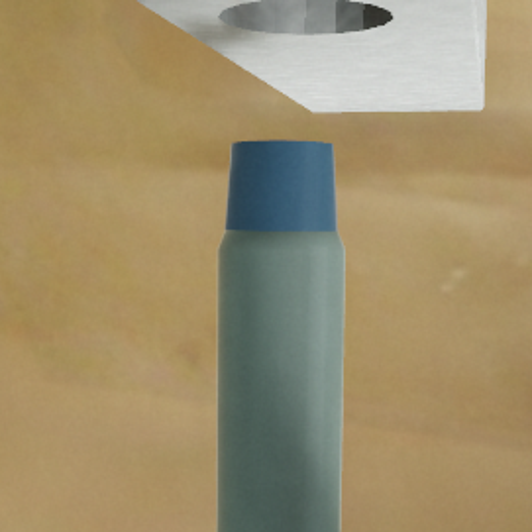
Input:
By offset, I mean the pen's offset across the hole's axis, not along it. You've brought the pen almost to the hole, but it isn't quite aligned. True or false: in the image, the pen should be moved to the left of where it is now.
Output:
False
